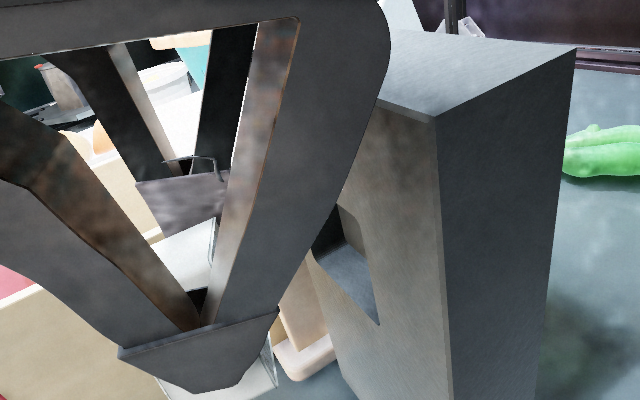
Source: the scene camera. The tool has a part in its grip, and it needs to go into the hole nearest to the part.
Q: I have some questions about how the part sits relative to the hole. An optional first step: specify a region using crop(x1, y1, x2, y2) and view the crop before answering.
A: crop(80, 40, 440, 400)
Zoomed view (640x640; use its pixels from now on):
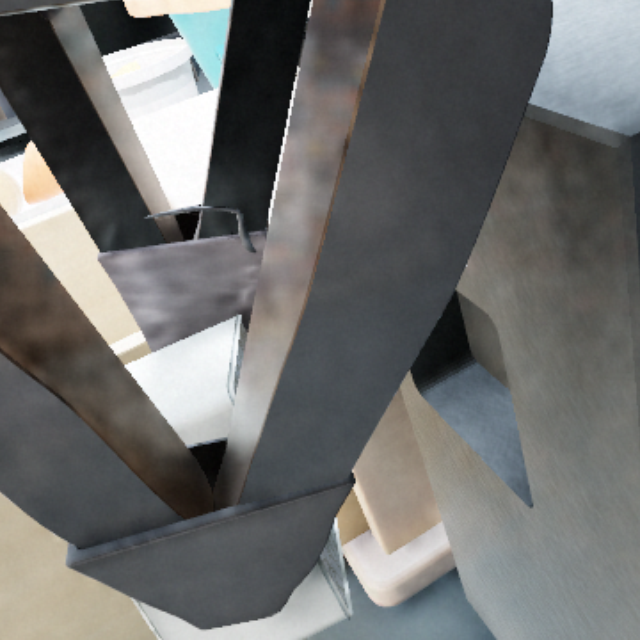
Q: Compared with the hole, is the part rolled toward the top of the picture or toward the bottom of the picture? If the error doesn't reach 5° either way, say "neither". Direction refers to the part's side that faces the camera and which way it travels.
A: Up
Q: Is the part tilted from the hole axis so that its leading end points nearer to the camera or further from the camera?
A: Nearer
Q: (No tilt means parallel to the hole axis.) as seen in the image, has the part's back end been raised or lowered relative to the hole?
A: it's been raised.
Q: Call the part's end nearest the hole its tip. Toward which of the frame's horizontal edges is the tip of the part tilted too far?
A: Toward the bottom edge
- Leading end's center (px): [291, 449]
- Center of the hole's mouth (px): [447, 362]
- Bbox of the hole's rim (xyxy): [365, 221, 535, 515]
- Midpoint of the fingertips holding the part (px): [237, 476]
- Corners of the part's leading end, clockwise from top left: [240, 306], [331, 487], [356, 627], [230, 390]
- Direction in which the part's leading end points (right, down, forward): [0.91, -0.41, 0.10]
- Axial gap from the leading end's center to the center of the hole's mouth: 27.4 mm
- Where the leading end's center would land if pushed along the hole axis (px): [446, 362]
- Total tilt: 13°
